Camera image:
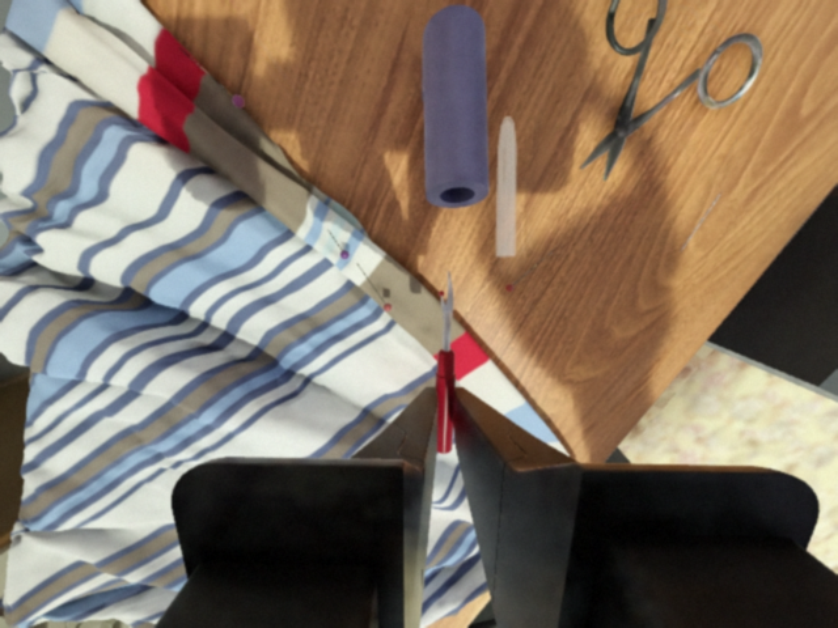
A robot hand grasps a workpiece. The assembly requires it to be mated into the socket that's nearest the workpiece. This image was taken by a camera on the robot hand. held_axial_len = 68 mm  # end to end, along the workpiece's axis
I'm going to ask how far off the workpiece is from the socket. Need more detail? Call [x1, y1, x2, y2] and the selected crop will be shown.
[370, 100, 590, 320]
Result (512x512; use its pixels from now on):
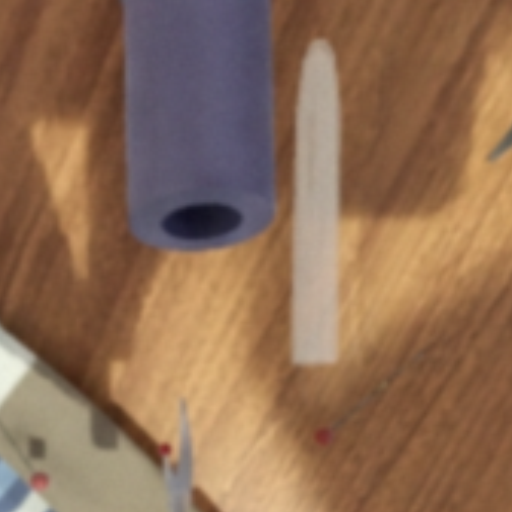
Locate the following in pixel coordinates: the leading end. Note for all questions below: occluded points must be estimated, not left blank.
(183, 396)
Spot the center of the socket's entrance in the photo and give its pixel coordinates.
(200, 222)
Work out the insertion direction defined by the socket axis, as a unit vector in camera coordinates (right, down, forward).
[-0.02, -1.00, 0.02]
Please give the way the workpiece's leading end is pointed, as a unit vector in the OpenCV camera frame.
[0.01, -0.97, -0.23]
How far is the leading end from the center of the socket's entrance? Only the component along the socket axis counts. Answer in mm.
26 mm
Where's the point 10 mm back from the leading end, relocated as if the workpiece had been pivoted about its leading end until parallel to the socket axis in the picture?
(184, 467)
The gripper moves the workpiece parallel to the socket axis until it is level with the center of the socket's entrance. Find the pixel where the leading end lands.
(179, 219)
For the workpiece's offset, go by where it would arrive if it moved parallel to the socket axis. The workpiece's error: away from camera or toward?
Toward the camera.
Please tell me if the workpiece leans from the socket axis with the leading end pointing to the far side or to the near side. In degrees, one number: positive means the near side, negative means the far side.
14
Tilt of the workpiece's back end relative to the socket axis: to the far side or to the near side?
far side
